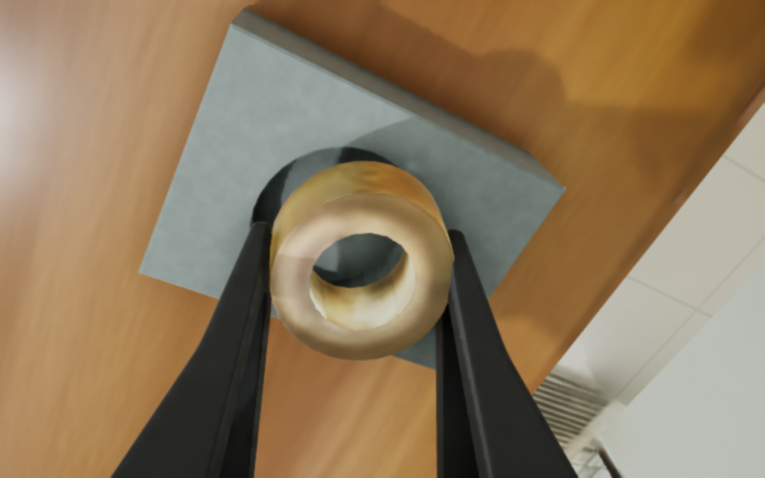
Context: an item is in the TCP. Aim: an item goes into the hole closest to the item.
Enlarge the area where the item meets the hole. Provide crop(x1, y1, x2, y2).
crop(110, 30, 490, 410)
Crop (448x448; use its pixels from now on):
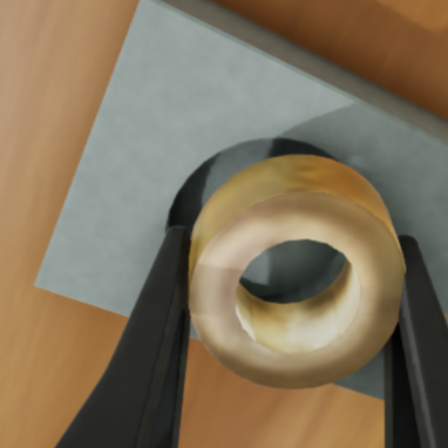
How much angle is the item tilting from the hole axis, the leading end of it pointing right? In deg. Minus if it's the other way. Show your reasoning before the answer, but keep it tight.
Leading end at [289, 253]
10 mm back along its center line: [289, 278]
If it were straight, that would be at [293, 278]
The difference has a component of 3.7 px left
At about 4.97 px/mm, that's 3.7 / 4.97 = 0.7 mm
Its rear end leans asin(0.7 / 10) = 4° that way, so its leading end points right
Answer: +4
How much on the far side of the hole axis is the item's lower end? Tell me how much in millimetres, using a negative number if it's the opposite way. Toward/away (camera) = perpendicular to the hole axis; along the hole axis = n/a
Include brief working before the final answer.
Leading end at [289, 253], hole at [264, 235]
Gap along the axis ≈ 13.9 mm
Pushed straight in, it lands at [285, 224]
Its miss has a component of 8.8 px toward the camera
Scale that way ≈ 3.78 px/mm
Offset = 8.8 / 3.78 = 2.3 mm
Answer: -2.3
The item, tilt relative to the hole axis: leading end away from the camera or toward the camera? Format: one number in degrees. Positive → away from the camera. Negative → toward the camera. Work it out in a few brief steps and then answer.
Leading end at [289, 253]
10 mm back along its center line: [289, 278]
If it were straight, that would be at [293, 278]
The difference has a component of 0.2 px toward the camera
At about 4.2 px/mm, that's 0.2 / 4.2 = 0.0 mm
Its rear end leans asin(0.0 / 10) = 0° that way
Answer: 0
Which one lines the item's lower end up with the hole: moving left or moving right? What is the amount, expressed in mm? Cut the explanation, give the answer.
Left, 5.1 mm
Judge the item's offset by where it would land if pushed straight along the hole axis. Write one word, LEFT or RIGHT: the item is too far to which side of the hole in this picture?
RIGHT
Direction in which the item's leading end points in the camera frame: [-0.04, -0.49, 0.87]
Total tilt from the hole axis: 4 degrees
